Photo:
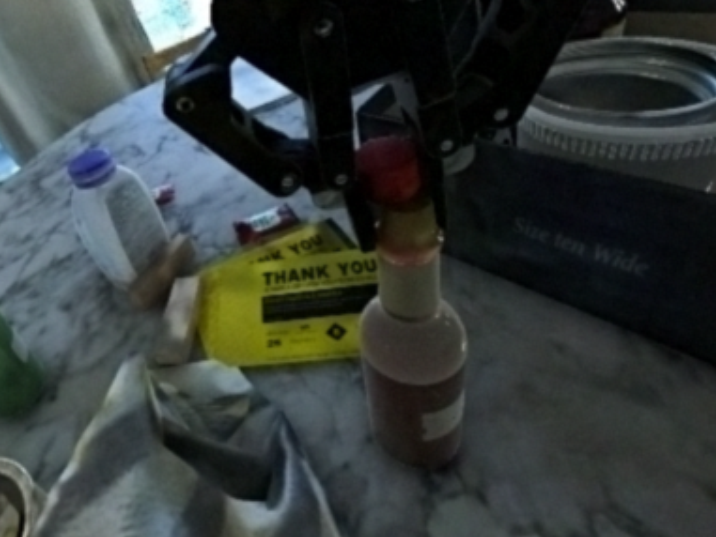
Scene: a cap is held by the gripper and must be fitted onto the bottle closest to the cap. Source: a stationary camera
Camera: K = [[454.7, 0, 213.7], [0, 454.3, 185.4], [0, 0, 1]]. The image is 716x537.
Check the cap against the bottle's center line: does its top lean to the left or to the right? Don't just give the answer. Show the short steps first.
Lower end at (388, 183)
10 mm back along its center line: (384, 164)
If it were straight, that would be at (386, 163)
The difference has a component of 2.8 px to the left
At about 2.78 px/mm, that's 2.8 / 2.78 = 1.0 mm
Its top leans asin(1.0 / 10) = 6° that way, so its lower end points to the right
Answer: Left
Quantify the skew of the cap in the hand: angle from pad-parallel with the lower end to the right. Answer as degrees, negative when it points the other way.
0
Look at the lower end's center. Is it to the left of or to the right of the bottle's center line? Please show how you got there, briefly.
Lower end at (388, 183), bottle at (405, 197)
Gap along the axis ≈ 1.7 mm
Pushed straight on, it lands at (388, 187)
Its miss has a component of 16.8 px to the left
Scale that way ≈ 2.76 px/mm
Offset = 16.8 / 2.76 = 6.1 mm
Answer: Left
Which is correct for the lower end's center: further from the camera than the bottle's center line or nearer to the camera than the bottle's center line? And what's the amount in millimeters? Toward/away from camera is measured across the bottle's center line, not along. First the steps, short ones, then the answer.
Lower end at (388, 183), bottle at (405, 197)
Gap along the axis ≈ 1.7 mm
Pushed straight on, it lands at (388, 187)
Its miss has a component of 11.0 px further from the camera
Scale that way ≈ 1.58 px/mm
Offset = 11.0 / 1.58 = 7.0 mm
Answer: 7.0 mm further
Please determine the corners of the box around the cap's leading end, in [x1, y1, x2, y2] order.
[357, 165, 420, 204]
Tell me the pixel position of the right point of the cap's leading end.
(420, 180)
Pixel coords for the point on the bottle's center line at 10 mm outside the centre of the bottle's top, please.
(404, 176)
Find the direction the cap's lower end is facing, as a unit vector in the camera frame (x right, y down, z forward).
[0.37, 0.74, 0.56]
